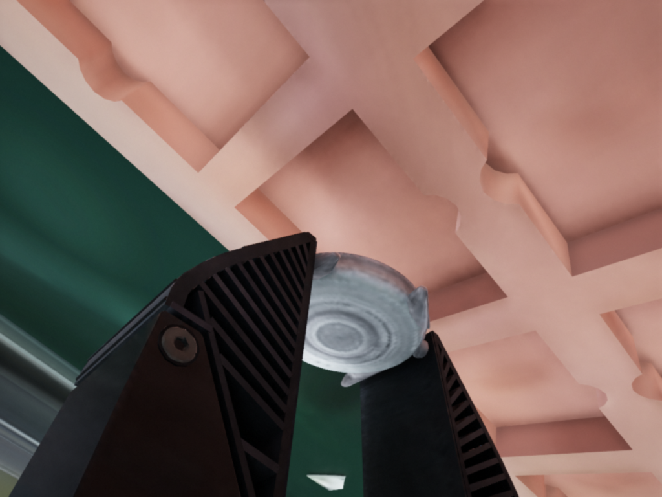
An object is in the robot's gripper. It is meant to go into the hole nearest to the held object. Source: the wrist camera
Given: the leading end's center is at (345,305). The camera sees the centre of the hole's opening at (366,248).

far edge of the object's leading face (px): (330,347)
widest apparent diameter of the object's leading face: 158 px
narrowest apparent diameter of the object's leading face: 100 px
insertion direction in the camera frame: [0.29, -0.65, 0.71]
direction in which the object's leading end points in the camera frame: [0.16, -0.68, 0.72]
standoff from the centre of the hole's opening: 37.4 mm
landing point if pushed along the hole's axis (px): (375,220)

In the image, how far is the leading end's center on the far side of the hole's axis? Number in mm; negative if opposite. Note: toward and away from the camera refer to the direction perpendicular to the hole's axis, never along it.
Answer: -13.2

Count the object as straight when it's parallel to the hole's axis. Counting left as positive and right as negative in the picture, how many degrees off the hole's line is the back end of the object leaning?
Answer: -7°
